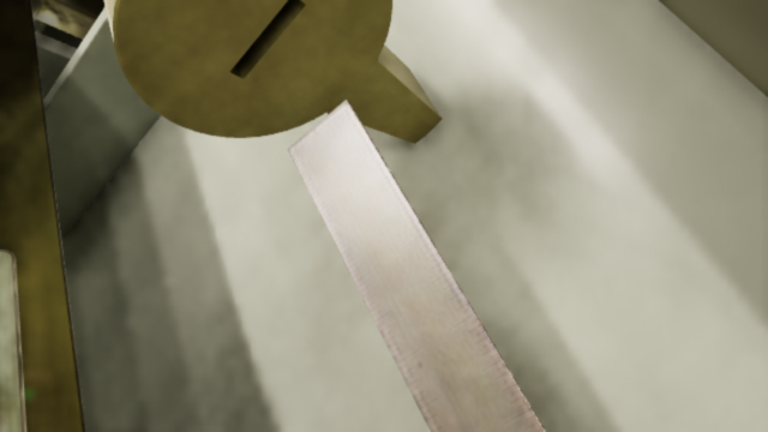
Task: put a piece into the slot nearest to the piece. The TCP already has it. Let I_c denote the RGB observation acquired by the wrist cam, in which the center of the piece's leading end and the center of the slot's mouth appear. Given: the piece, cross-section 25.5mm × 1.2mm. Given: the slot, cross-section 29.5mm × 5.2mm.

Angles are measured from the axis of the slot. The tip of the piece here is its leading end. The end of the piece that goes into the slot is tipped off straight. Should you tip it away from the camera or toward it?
away
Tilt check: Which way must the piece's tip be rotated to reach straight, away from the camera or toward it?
The tip must be rotated 6° away from the camera.
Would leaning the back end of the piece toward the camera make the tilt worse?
No
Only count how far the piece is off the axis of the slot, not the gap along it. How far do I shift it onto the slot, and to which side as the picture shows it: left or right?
2.6 mm to the left
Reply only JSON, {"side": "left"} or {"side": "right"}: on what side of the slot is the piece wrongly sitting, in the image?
{"side": "right"}
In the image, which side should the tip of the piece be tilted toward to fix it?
Right
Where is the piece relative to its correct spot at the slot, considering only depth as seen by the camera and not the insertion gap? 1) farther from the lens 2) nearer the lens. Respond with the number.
1
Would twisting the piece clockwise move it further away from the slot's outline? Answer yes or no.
Yes
